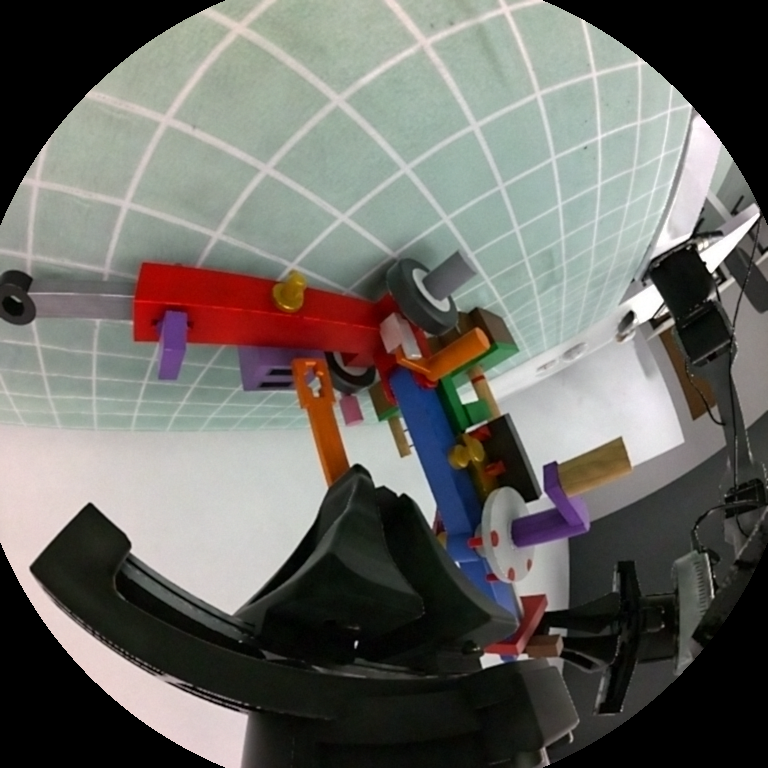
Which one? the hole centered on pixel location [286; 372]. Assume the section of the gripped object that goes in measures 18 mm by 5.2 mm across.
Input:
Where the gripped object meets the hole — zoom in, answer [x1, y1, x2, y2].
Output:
[170, 270, 390, 490]
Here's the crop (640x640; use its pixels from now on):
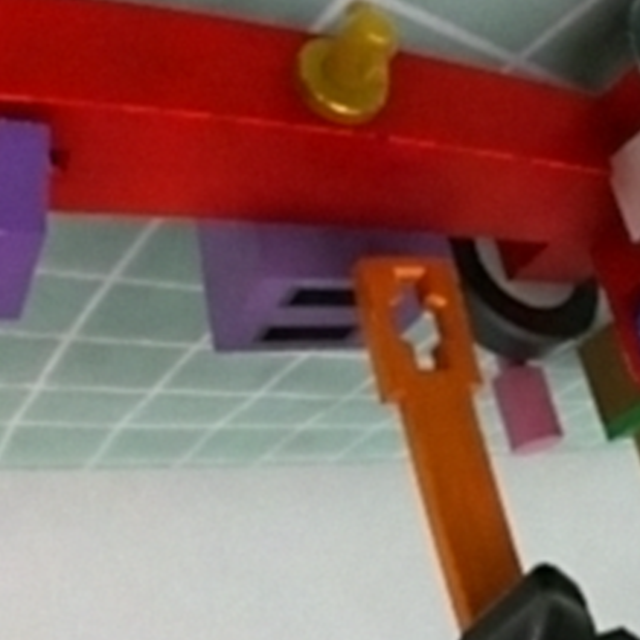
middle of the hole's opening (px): (339, 297)
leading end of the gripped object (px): (401, 264)
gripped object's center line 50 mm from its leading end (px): (473, 539)
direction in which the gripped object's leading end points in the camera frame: [-0.31, -0.90, 0.31]

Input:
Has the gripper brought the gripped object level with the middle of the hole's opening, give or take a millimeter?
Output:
no
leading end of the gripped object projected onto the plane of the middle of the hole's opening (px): (398, 250)

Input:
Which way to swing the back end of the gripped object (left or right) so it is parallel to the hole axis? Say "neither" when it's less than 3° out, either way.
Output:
neither

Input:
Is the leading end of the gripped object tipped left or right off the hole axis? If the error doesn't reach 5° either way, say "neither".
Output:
neither

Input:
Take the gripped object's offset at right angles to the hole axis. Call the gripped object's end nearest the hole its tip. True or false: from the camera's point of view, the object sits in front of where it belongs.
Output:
True

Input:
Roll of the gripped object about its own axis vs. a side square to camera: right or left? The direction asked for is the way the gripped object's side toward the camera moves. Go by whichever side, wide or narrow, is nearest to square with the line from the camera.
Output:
right
